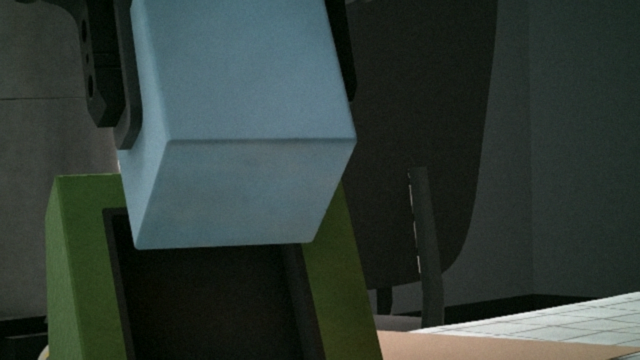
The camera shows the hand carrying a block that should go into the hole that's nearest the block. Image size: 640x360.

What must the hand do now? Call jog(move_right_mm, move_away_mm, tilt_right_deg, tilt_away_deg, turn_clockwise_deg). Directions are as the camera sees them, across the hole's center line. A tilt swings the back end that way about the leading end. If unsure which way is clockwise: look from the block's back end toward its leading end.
jog(13.3, -18.5, 0, -1, 0)

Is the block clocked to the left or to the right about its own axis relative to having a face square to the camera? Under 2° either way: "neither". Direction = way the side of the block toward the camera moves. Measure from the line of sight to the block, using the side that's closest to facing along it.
Right

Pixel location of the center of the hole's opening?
(214, 290)

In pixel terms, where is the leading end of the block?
(208, 169)

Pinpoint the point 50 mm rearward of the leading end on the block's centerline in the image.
(247, 60)

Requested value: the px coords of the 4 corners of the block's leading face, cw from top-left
(105, 95), (278, 91), (313, 244), (132, 253)

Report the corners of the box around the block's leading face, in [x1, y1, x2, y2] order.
[105, 91, 313, 253]

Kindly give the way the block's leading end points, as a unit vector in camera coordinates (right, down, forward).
[-0.24, 0.54, 0.80]

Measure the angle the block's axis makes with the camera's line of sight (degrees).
36°

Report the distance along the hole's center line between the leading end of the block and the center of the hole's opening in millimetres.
28 mm

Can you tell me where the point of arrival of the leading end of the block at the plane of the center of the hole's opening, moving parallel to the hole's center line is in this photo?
(189, 221)

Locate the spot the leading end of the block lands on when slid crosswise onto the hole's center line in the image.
(234, 240)

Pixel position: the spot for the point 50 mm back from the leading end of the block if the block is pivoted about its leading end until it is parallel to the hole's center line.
(246, 63)
